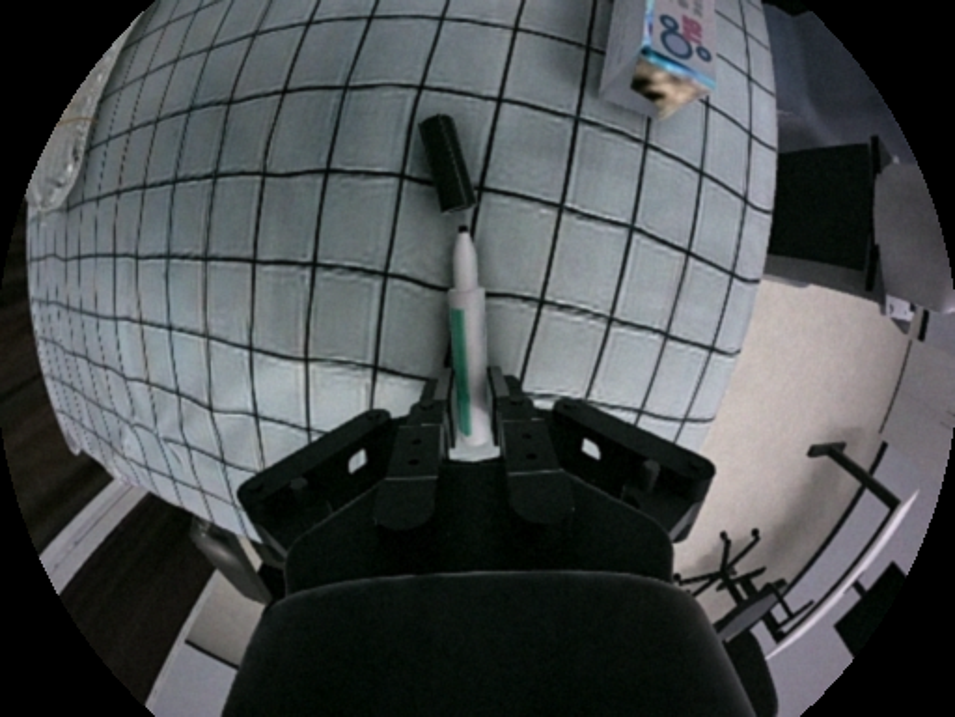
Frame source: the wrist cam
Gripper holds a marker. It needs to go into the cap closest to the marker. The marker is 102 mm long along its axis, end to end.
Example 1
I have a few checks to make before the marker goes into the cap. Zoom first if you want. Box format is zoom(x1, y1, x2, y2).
zoom(360, 130, 550, 320)
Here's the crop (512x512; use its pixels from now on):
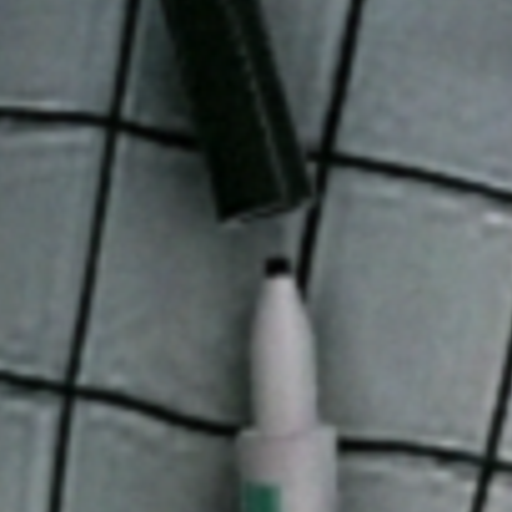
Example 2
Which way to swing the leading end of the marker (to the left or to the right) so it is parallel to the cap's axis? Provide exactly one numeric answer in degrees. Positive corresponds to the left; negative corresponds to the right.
12
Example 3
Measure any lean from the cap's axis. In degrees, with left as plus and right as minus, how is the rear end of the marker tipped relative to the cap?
+12°
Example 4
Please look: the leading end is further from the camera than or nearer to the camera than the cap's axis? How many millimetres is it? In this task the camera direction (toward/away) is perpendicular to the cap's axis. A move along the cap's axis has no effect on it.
Can't tell exactly from this view: somewhere between 20.0 mm nearer and 8.0 mm further. I'd look again from closer, or from another side.
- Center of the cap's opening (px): (268, 213)
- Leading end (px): (277, 257)
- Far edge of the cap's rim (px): (269, 217)
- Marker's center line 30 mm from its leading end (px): (286, 447)
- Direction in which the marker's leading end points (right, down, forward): [-0.05, -0.94, -0.34]
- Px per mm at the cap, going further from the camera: 0.7
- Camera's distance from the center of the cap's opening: 14.2 cm
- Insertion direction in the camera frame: [-0.25, -0.91, -0.32]
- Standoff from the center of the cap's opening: 7.0 mm
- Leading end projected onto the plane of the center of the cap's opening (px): (265, 214)
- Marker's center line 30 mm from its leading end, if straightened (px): (325, 441)
